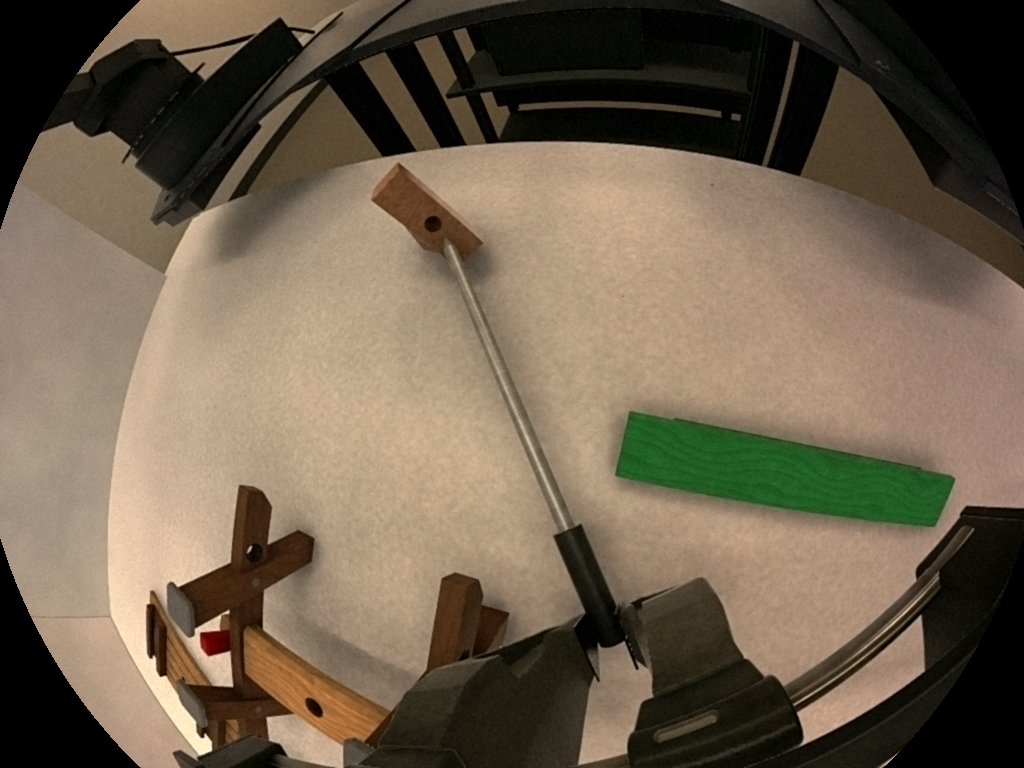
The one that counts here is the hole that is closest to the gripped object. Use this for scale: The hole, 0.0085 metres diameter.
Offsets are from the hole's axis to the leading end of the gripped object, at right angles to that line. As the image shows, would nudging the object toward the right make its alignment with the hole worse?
Yes

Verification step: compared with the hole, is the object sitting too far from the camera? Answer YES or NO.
YES

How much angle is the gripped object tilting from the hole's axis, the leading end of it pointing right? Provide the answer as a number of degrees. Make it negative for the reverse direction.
-1

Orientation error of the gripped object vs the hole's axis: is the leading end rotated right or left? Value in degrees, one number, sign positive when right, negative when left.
-1

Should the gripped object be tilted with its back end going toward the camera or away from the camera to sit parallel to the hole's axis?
Toward

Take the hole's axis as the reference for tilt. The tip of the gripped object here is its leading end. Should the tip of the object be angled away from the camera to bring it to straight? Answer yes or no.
yes

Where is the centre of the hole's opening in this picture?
(433, 224)

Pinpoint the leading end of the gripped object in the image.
(446, 239)

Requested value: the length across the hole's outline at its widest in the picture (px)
18

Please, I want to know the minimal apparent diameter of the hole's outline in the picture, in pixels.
16

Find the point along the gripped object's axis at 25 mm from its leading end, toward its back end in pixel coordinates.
(461, 276)

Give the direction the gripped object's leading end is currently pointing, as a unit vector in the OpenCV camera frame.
[-0.37, -0.87, 0.34]

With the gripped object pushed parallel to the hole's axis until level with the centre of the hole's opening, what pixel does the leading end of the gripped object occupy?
(445, 238)

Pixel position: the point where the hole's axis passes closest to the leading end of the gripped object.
(433, 225)
